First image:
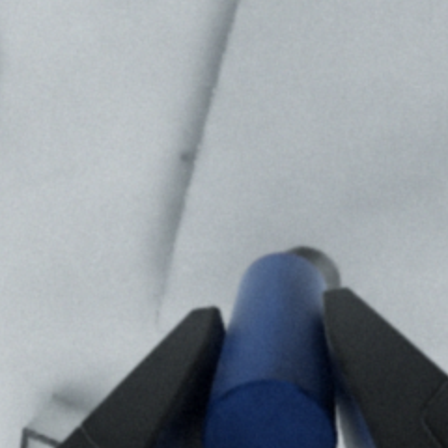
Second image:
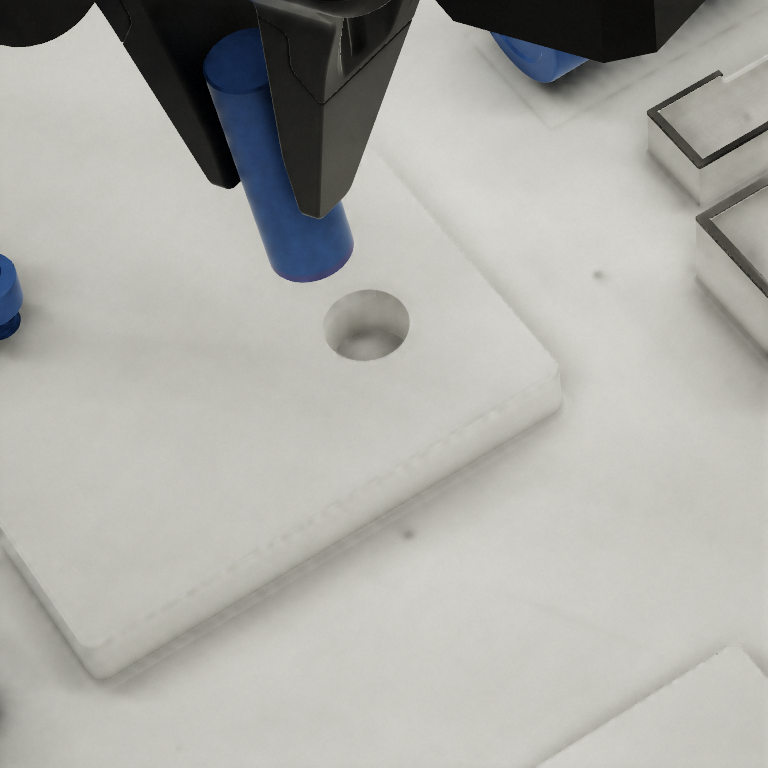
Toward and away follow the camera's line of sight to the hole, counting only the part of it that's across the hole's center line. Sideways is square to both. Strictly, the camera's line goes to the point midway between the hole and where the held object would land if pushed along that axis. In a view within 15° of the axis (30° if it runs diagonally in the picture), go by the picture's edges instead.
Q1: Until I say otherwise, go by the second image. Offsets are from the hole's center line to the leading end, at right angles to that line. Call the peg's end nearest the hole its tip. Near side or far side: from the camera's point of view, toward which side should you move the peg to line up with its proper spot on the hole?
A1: Far side
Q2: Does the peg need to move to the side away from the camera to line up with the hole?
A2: Yes
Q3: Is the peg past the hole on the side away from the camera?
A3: No
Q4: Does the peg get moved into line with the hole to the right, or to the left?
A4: right
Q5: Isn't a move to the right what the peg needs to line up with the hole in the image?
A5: Yes
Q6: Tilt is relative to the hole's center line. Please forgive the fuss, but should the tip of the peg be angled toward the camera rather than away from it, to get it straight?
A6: No
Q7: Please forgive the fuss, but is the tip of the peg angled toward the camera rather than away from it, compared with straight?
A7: Yes
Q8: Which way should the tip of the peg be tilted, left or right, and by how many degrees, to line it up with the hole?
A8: Left, 6 degrees
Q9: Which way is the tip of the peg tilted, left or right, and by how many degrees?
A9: Right, 6 degrees
